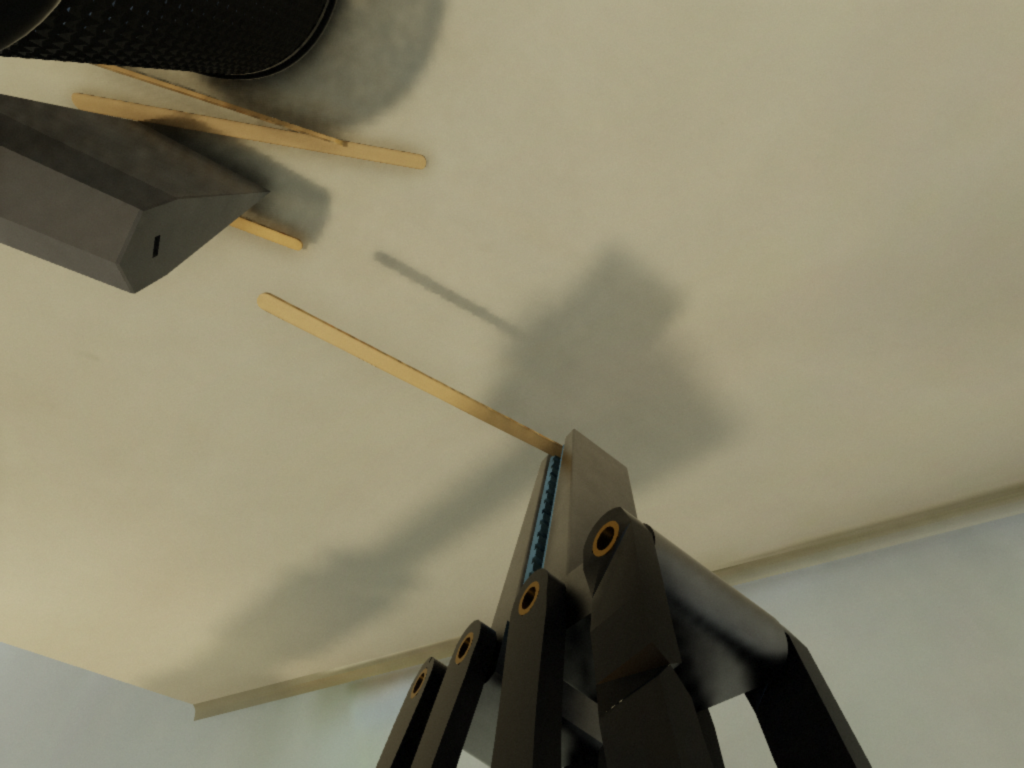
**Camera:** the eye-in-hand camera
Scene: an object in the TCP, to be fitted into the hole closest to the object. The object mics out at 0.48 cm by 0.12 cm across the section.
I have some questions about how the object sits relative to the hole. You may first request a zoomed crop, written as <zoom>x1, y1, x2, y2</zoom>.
<zoom>50, 70, 380, 400</zoom>
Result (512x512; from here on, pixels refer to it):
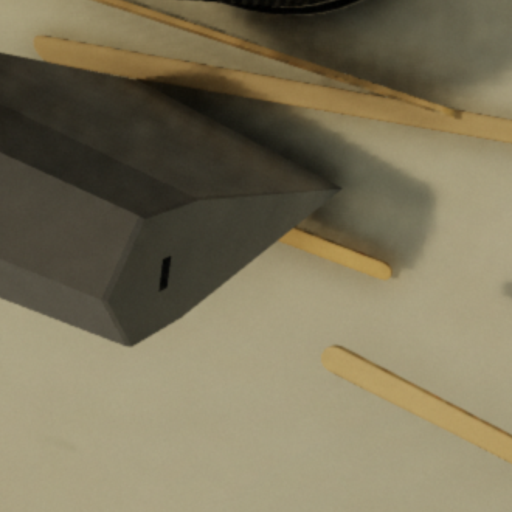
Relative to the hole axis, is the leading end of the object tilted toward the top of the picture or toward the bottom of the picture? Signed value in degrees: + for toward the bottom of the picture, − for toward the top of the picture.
-5
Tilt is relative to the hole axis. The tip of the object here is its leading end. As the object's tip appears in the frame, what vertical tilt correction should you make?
Tip tilted down
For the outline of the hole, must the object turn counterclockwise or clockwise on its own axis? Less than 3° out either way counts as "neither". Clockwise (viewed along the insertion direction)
Counterclockwise
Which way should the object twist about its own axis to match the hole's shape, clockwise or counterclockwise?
Counterclockwise
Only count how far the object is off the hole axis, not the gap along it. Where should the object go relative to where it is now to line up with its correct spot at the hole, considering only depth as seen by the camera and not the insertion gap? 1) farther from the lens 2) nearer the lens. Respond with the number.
2
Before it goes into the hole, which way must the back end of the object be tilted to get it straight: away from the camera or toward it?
The back end must be tilted 4° away from the camera.
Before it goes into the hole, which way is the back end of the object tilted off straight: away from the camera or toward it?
The back end is tilted 4° toward the camera.
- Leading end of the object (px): (323, 352)
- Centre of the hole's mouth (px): (165, 273)
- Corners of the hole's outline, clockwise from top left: (162, 259), (171, 255), (167, 287), (158, 292)
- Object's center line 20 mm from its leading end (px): (439, 412)
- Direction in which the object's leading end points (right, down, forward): [-0.83, -0.46, -0.32]
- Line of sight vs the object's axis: 75°
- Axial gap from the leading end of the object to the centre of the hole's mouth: 22 mm
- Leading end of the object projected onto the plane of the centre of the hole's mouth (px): (167, 285)
